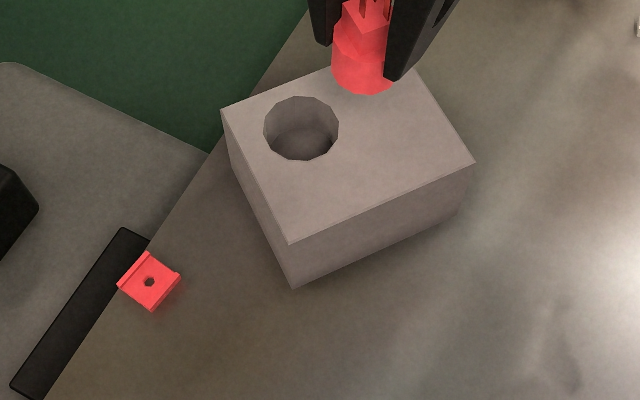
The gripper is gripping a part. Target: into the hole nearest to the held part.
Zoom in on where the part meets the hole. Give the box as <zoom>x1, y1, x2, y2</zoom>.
<zoom>210, 0, 510, 300</zoom>
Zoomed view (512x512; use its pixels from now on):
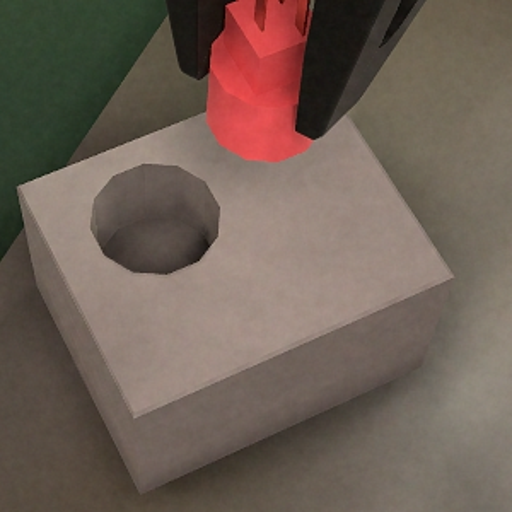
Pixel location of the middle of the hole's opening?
(155,217)
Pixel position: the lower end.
(264,116)
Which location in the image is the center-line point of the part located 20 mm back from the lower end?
(274,26)
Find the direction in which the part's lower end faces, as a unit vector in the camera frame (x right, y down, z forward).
[-0.02, 0.45, 0.90]
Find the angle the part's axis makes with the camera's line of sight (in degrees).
36 deg
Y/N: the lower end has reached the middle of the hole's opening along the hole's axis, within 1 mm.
No
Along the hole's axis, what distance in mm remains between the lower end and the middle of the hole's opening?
30.0 mm
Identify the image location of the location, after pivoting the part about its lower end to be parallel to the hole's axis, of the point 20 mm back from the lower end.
(272,26)
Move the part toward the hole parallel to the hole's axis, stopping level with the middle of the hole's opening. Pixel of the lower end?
(254,224)
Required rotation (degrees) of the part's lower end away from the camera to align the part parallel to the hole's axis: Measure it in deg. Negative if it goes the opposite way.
0
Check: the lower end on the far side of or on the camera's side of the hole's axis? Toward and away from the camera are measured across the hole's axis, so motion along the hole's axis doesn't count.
Camera's side
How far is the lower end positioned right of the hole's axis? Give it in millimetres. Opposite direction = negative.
16.6
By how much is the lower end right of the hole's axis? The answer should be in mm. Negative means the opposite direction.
16.6
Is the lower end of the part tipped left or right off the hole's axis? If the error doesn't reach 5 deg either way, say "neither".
neither
